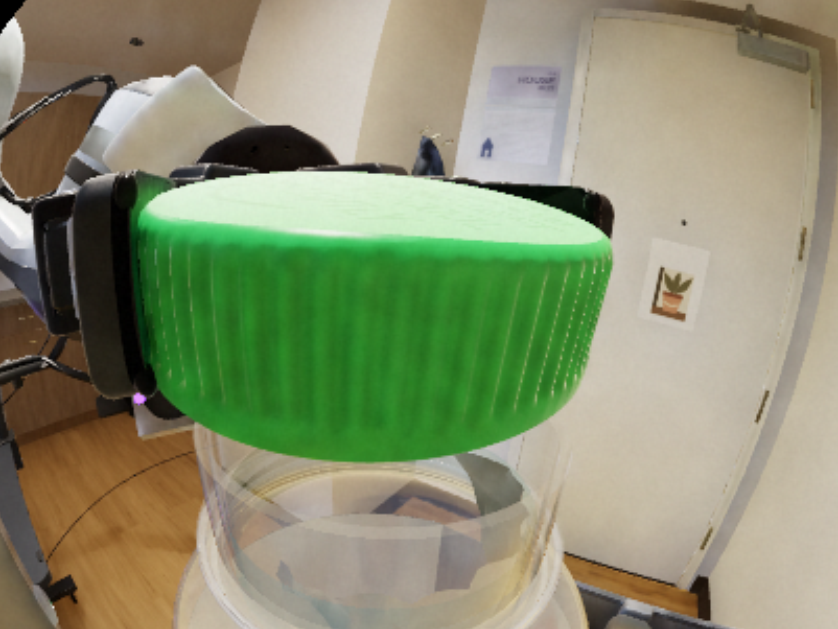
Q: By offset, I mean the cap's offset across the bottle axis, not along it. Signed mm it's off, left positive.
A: 3.3 mm

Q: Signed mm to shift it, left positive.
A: -3.3 mm

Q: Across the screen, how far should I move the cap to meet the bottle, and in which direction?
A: 3.3 mm to the right

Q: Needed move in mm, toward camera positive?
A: 5.9 mm

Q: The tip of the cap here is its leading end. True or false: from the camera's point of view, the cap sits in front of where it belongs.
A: False

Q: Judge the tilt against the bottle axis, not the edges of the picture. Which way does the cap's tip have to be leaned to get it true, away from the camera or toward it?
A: Toward

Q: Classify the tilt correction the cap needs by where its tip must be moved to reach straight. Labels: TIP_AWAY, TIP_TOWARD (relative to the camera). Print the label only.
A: TIP_TOWARD

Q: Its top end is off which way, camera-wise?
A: Toward the camera.
